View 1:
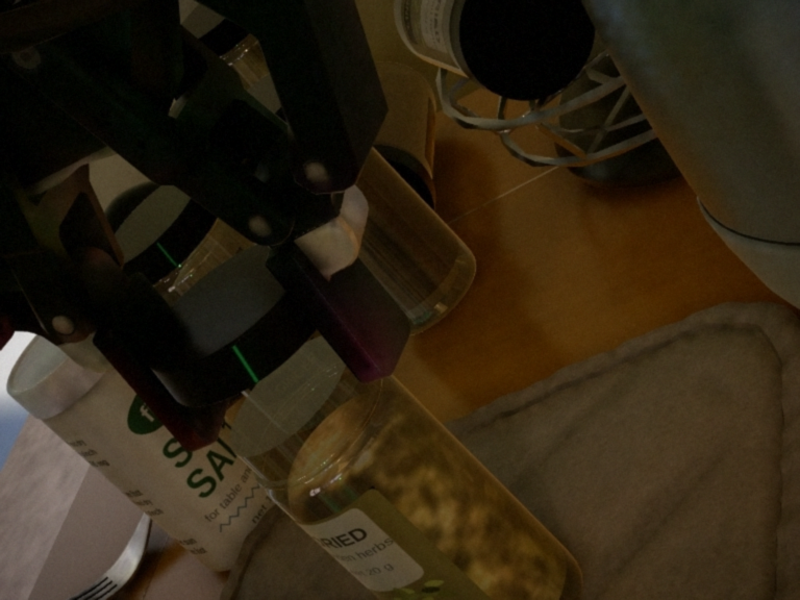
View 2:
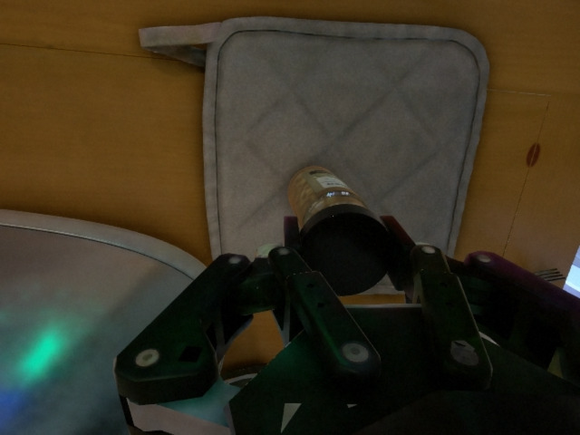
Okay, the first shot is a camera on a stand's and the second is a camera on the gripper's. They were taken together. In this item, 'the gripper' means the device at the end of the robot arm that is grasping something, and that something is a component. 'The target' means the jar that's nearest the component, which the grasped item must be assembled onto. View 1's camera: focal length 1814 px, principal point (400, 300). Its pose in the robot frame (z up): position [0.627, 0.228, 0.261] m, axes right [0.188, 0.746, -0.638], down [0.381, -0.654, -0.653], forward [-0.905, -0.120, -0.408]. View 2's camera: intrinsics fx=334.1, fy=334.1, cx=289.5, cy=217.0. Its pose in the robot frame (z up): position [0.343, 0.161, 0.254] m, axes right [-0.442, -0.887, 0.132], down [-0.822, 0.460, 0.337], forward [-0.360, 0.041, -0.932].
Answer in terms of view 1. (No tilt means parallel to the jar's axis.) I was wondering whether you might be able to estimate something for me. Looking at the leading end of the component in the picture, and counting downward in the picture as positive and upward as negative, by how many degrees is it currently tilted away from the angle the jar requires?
+7°

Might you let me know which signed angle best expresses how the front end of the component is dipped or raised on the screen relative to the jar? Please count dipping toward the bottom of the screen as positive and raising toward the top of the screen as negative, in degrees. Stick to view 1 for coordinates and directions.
+7°

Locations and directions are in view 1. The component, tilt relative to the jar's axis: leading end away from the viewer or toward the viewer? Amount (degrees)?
1 deg away

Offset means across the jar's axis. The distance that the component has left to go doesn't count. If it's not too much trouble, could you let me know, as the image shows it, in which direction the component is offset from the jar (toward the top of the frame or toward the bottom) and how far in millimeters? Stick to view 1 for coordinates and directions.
Toward the top of the frame, 3.8 mm

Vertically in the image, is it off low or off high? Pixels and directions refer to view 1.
High

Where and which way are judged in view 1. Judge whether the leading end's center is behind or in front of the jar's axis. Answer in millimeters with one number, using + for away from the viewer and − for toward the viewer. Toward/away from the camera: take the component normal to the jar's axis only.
-4.4

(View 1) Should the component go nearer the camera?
No
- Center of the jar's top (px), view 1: (288, 394)
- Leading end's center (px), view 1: (253, 337)
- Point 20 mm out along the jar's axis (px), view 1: (228, 337)
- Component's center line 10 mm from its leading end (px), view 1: (226, 304)
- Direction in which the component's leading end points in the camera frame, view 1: [0.54, 0.73, 0.42]
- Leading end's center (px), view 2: (342, 246)
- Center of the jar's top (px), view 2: (343, 233)
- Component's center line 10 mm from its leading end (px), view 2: (345, 256)
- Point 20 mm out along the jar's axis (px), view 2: (355, 249)
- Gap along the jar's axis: 17.3 mm
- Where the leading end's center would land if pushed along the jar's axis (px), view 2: (333, 232)
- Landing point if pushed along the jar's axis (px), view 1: (305, 387)
